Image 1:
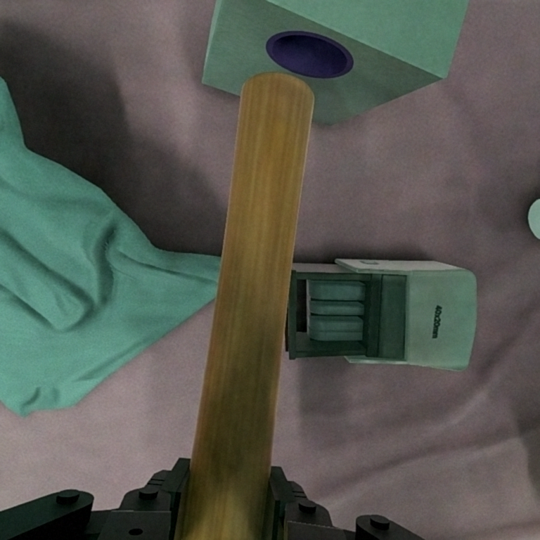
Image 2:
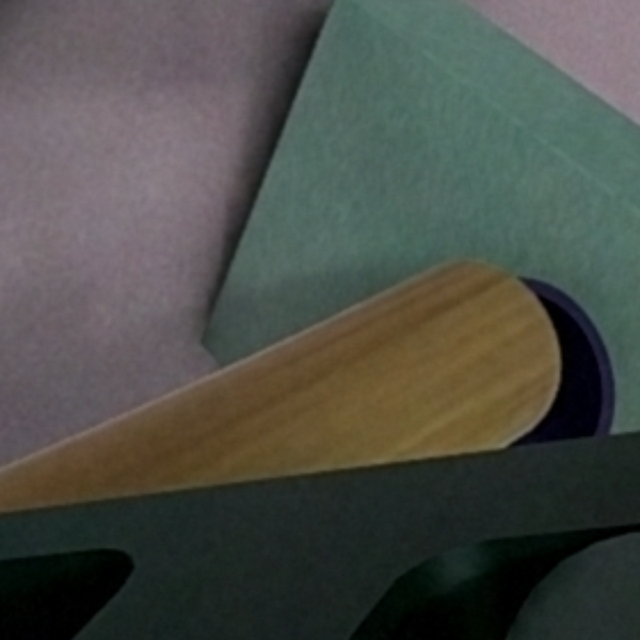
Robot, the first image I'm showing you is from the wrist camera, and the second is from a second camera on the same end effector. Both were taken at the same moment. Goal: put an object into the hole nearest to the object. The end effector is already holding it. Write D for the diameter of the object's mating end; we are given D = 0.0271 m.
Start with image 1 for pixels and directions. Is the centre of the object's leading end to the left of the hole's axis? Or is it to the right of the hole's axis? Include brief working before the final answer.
Leading end at (278, 92), hole at (309, 57)
Gap along the axis ≈ 14.2 mm
Pushed straight in, it lands at (287, 51)
Its miss has a component of 23.0 px left
Scale that way ≈ 2.75 px/mm
Offset = 23.0 / 2.75 = 8.4 mm
Answer: Left
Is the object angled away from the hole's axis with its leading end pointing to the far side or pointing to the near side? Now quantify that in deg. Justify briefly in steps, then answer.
If it were straight, the object would be seen about 71° from end-on
It's seen about 60° from end-on
Its tail end leans 71 - 60 = 11° to the near side, so its leading end points to the far side
Answer: Far side, 11°
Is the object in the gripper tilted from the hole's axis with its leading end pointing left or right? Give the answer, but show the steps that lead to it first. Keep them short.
Leading end at (278, 92)
50 mm back along its center line: (261, 225)
If it were straight, that would be at (250, 225)
The difference has a component of 10.9 px right
At about 2.62 px/mm, that's 10.9 / 2.62 = 4.2 mm
Its tail end leans asin(4.2 / 50) = 5° that way, so its leading end points left
Answer: Left
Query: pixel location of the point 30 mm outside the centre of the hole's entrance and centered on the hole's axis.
(290, 141)
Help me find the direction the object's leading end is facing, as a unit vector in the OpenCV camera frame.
[0.13, -0.99, 0.02]
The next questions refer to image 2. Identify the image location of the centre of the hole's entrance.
(527, 382)
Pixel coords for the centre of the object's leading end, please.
(482, 347)
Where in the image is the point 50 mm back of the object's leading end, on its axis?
(266, 472)
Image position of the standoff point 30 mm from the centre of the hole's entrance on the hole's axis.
(394, 417)
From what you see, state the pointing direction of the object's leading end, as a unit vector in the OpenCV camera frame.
[0.52, -0.18, 0.84]
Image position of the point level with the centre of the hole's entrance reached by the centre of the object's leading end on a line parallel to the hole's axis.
(541, 333)
